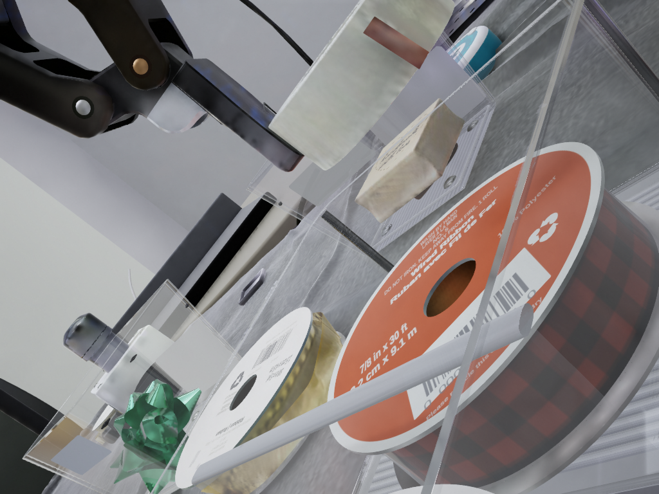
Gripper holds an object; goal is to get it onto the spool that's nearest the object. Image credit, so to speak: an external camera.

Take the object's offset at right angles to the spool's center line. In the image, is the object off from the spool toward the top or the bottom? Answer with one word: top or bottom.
top
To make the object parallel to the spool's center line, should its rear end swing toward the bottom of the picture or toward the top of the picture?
Up
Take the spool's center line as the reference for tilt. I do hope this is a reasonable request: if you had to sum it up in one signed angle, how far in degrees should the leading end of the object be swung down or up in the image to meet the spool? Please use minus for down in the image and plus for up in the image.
-2.7°
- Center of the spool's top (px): (448, 286)
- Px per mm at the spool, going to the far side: 1.4
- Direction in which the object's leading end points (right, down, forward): [0.79, 0.58, 0.19]
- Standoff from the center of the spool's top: 45.7 mm
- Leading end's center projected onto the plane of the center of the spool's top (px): (514, 200)
